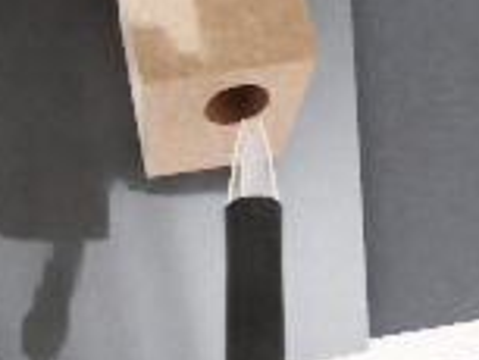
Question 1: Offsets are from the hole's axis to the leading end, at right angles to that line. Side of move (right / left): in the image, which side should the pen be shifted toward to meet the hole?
Left
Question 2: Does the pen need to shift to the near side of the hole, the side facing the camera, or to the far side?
far
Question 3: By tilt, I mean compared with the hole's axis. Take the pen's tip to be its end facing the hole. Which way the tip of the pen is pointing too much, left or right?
It points too much to the right.
